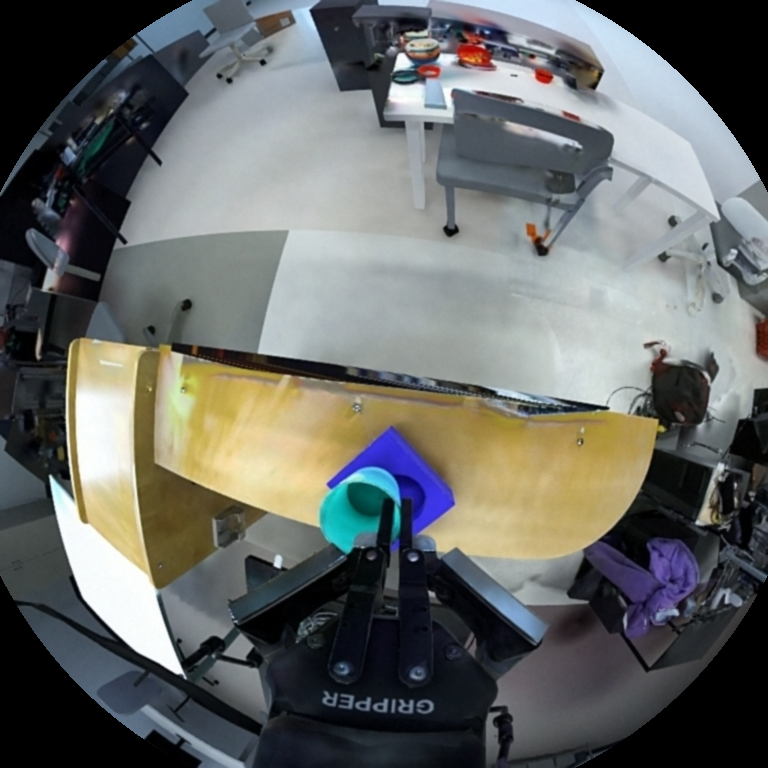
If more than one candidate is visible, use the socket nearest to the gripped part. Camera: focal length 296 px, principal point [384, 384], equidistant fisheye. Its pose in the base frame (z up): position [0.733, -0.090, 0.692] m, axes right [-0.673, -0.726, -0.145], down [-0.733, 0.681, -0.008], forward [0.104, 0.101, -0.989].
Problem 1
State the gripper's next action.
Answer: Tilt the gripped part's back end 7° away from the camera, pivoting on its leading end. Shift the gripped part 22 mm right and 5 mm away from the camera. Then slide it straight in.
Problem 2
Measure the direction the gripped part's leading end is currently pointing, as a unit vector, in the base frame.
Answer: [-0.05, 0.11, -0.99]
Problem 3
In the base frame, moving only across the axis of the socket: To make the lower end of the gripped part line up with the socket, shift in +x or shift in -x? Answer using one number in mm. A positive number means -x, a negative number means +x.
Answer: 22
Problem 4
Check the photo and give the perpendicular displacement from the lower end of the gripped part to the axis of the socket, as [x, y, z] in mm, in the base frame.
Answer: [-21.7, -5.2, 0.0]
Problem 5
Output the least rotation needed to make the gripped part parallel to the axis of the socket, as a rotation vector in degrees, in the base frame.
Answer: [-6, -3, 0]
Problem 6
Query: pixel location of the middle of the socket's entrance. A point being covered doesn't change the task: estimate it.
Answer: [397, 500]
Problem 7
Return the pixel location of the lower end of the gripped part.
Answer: [372, 492]
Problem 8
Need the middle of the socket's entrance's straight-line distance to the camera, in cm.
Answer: 25.3 cm
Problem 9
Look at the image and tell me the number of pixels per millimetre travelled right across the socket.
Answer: 1.2
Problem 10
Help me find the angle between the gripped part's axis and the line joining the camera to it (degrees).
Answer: 16°
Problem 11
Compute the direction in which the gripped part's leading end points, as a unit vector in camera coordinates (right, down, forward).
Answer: [0.10, 0.12, 0.99]
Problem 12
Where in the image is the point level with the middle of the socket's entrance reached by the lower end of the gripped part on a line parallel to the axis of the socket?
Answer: [375, 485]
